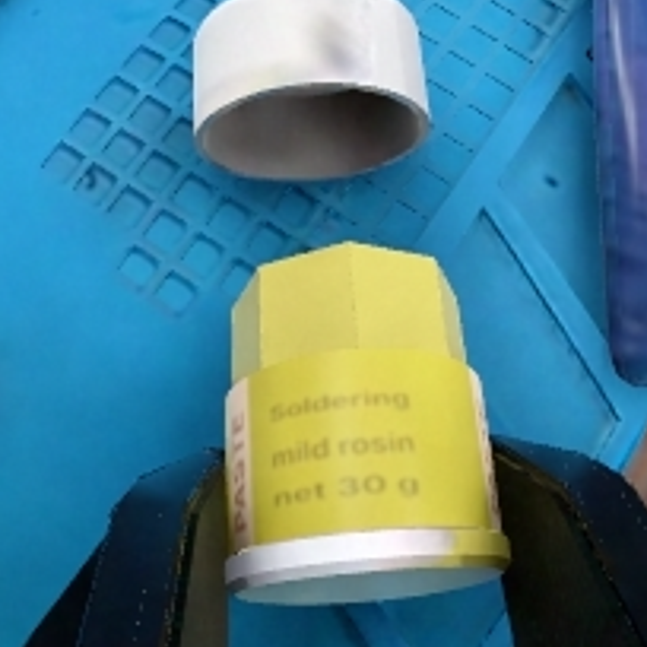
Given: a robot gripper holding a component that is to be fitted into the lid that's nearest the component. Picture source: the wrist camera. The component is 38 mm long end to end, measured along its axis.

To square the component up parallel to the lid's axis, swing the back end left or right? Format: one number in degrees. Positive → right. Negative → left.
0
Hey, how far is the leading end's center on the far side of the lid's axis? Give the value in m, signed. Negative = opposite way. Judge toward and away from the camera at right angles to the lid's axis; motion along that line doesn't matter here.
-0.0015
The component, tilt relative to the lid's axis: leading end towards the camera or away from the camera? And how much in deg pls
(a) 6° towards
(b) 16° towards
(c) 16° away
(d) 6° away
c
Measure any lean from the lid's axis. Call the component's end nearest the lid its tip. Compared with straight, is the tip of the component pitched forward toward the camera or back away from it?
The tip is pitched back away from the camera.
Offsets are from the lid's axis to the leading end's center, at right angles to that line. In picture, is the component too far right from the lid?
Yes
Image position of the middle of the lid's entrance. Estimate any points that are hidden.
(312, 138)
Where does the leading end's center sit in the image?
(344, 303)
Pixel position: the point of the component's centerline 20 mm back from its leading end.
(356, 444)
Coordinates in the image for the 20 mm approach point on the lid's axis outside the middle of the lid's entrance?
(322, 270)
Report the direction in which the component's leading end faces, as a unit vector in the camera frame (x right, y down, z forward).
[-0.09, -0.91, 0.41]
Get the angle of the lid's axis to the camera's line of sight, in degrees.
66
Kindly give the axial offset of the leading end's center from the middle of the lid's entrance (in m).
0.0252
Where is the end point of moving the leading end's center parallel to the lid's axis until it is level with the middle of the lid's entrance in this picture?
(330, 133)
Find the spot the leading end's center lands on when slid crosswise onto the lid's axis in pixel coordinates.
(325, 307)
